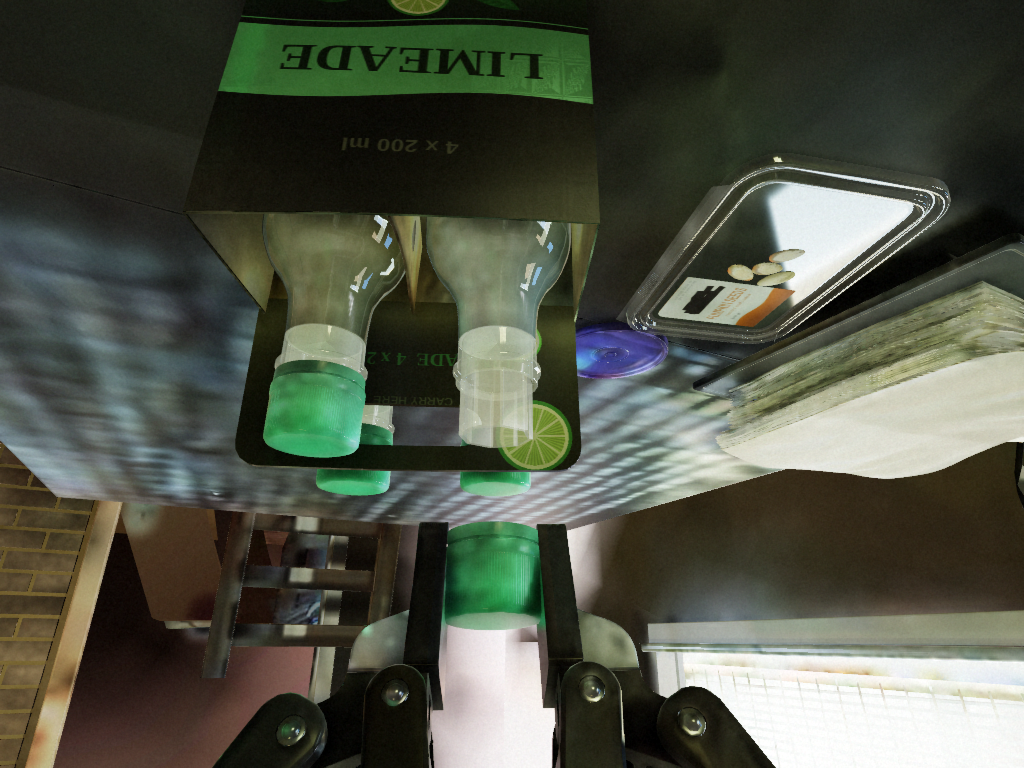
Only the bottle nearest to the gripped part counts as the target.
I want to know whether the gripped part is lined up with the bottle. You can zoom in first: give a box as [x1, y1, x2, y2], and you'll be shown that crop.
[260, 408, 620, 768]
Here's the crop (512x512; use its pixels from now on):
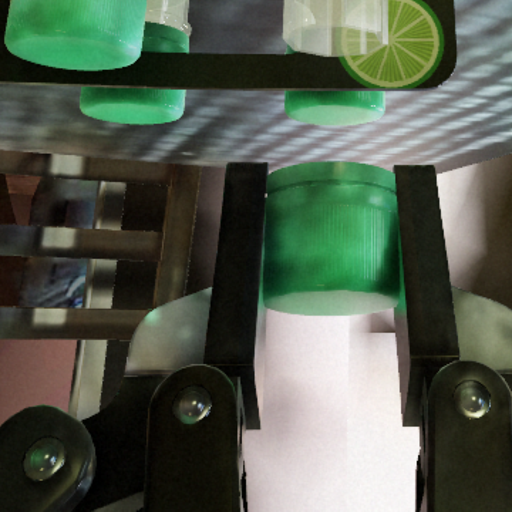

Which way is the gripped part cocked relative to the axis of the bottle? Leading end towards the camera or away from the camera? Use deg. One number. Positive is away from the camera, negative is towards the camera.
9
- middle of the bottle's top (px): (336,41)
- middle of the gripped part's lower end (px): (331,183)
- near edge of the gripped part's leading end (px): (331,160)
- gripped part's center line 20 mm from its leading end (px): (331,299)
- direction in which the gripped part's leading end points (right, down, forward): [-0.01, -0.84, 0.54]
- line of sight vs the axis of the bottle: 72°
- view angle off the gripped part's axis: 72°
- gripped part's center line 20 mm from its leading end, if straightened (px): (330,301)
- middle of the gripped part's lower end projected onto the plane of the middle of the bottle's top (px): (333,38)
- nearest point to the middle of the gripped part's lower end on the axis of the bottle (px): (334,185)
